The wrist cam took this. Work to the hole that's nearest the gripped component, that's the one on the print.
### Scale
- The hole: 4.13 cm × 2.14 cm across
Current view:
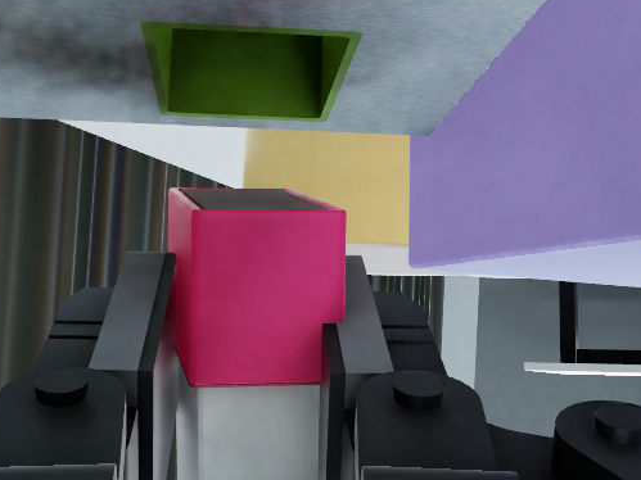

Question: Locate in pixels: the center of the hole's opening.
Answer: [247, 79]
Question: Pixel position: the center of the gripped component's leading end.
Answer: [248, 197]
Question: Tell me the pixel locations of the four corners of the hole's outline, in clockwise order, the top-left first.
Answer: [151, 27], [351, 37], [319, 118], [167, 112]
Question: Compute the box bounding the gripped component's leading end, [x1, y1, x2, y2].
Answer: [168, 187, 348, 210]
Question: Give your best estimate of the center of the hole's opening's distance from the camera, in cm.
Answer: 14.8 cm
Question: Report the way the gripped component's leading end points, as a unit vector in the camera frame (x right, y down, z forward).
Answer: [0.02, -1.00, 0.00]
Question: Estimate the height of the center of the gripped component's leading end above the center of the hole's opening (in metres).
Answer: 0.0139
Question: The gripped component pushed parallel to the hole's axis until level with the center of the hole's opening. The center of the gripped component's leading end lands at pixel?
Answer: [252, 90]
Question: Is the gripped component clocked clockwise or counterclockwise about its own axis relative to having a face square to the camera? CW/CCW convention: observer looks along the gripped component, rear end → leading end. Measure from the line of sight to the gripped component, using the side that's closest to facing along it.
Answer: clockwise
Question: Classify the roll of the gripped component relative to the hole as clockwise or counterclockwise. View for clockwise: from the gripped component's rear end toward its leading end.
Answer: clockwise
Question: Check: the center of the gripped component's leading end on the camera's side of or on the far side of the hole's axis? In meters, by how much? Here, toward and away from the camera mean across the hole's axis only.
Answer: 0.0057 m to the far side
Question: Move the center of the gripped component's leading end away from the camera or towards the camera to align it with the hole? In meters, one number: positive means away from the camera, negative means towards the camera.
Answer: -0.0057
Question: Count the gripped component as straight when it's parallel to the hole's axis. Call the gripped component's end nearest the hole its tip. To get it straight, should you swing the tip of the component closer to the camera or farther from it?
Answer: farther
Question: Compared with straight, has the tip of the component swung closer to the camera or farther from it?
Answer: closer
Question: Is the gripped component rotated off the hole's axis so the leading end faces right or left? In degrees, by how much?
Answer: 1.4° left
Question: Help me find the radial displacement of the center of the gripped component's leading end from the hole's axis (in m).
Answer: 0.0057
